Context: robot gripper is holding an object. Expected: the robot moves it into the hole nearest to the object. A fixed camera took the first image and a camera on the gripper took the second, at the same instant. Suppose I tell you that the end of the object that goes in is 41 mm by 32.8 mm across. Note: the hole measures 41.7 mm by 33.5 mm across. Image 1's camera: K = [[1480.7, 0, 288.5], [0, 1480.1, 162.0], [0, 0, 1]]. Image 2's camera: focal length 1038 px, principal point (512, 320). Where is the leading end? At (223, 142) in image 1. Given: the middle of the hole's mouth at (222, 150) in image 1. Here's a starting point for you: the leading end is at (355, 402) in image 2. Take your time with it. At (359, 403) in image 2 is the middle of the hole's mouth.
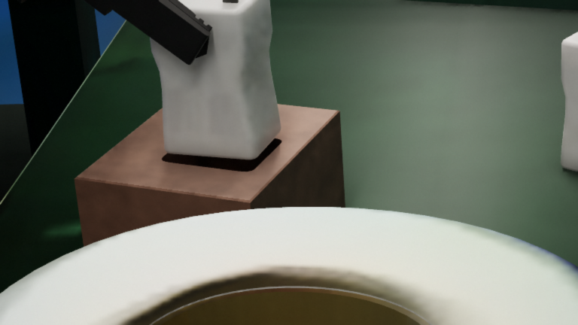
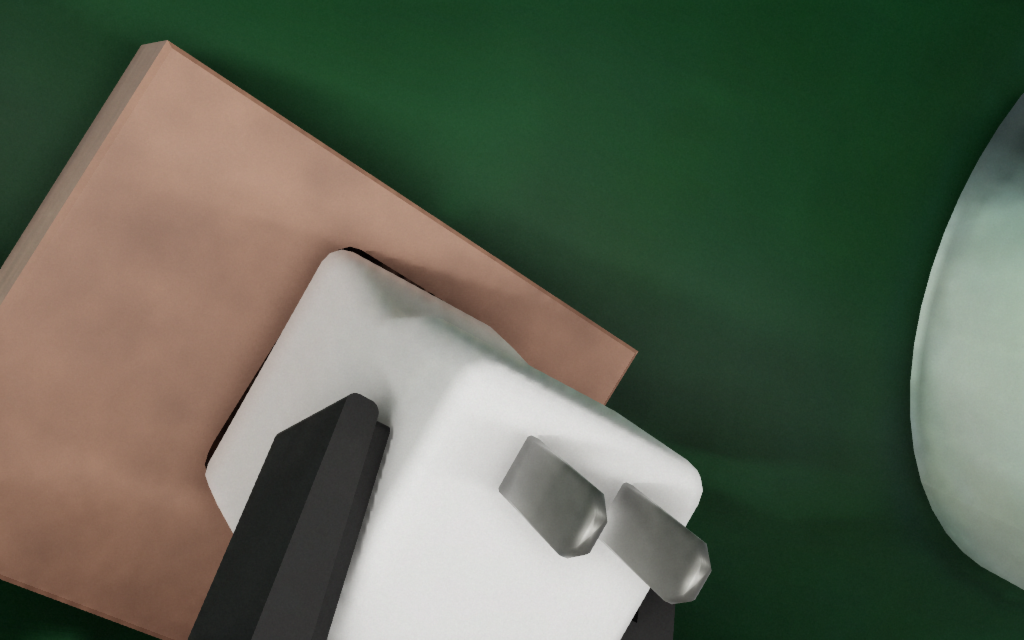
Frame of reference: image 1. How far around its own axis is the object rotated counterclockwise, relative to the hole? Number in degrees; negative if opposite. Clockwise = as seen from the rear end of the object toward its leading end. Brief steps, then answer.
Across its leading end, its midline runs from (178, 139) to (269, 145)
Matched to the hole, that would run from (180, 138) to (268, 146)
So it's rolled about 3° counterclockwise
=> 3

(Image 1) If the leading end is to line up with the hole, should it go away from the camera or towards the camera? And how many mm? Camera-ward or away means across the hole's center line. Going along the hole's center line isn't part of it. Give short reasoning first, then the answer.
Image 1: leading end at (223, 142), hole at (222, 150)
Image 2: leading end at (355, 402), hole at (359, 403)
Let g be the gap along the axis, d the offset away from image 1's camera, and s the offset to the right in image 1
s ≈ 1.0 mm
In image 1 it looks 3.0 mm out along the axis: 0.91 g + 0.41 d = 3.0
In image 2 it looks -0.5 mm out along the axis: 0.39 g - 0.63 d - 0.67 s = -0.5
Solving: g = 2.7 mm, d = 1.4 mm
=> 1.4 mm towards

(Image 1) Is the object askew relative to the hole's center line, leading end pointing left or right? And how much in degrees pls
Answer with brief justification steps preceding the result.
Leading end at (223, 142)
50 mm back along its center line: (211, 27)
If it were straight, that would be at (213, 27)
The difference has a component of 2.0 px left
At about 2.52 px/mm, that's 2.0 / 2.52 = 0.8 mm
Its rear end leans asin(0.8 / 50) = 1° that way, so its leading end points right
=> 1° right

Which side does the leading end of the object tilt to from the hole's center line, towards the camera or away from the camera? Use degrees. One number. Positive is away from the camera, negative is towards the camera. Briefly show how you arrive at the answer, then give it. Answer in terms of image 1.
If it were straight, the object would be seen about 66° from end-on
It's seen about 67° from end-on
Its rear end leans 67 - 66 = 1° away from the camera, so its leading end points towards the camera
=> -1

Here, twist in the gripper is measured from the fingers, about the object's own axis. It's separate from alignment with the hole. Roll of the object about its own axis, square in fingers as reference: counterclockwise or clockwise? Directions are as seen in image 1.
counterclockwise

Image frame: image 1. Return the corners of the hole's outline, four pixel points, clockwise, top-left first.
(158, 161), (195, 128), (284, 139), (250, 172)

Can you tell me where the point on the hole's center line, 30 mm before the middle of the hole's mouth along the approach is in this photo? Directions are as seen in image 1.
(215, 82)

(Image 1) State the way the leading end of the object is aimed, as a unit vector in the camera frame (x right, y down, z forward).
[0.08, 0.91, 0.41]

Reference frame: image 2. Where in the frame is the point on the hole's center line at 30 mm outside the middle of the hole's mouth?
(417, 470)

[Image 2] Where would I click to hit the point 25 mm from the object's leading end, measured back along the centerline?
(400, 460)

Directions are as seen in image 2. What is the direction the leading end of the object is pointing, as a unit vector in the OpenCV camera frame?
[-0.38, -0.24, 0.90]

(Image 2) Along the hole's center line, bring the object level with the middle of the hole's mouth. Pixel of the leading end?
(350, 397)

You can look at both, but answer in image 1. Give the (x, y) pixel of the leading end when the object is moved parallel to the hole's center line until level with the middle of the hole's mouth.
(224, 148)

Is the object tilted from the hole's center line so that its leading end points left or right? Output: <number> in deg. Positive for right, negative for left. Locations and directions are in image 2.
1
